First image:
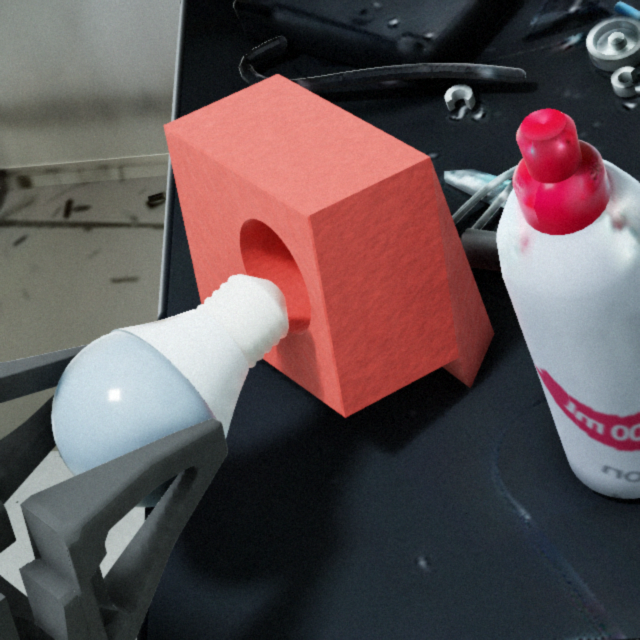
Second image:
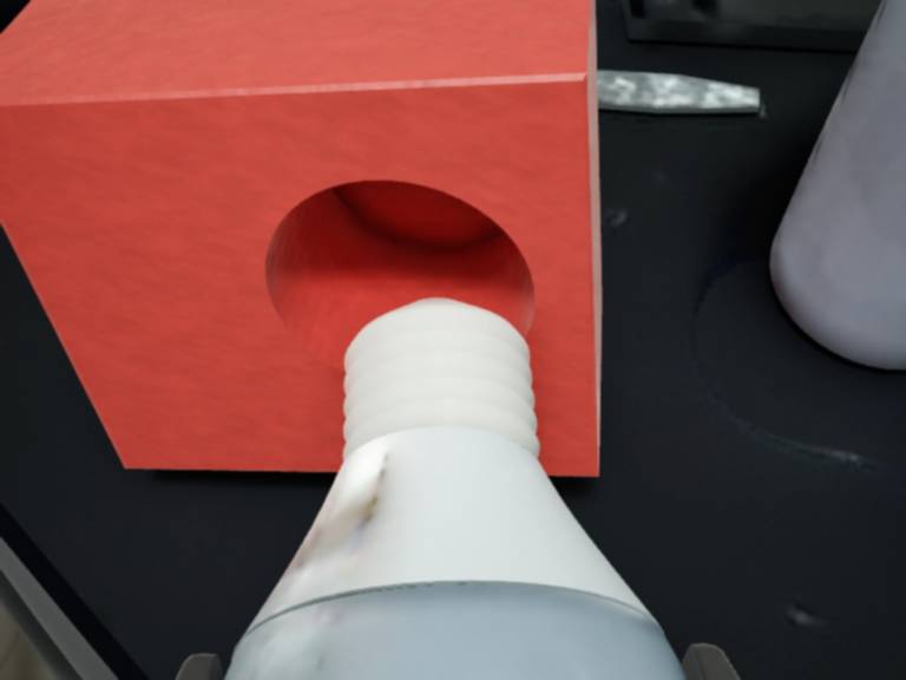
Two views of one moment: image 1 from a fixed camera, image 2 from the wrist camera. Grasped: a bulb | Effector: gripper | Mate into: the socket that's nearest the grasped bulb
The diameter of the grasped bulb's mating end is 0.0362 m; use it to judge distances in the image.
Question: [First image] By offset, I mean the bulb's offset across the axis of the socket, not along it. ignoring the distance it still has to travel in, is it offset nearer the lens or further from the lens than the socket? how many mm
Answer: nearer the lens, 4.4 mm

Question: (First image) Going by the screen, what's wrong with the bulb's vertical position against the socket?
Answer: It's low

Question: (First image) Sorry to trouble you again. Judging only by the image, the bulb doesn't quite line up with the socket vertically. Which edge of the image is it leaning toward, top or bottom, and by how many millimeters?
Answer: Bottom, 4.1 mm

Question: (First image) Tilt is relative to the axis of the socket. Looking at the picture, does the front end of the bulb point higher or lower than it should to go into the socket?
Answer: higher
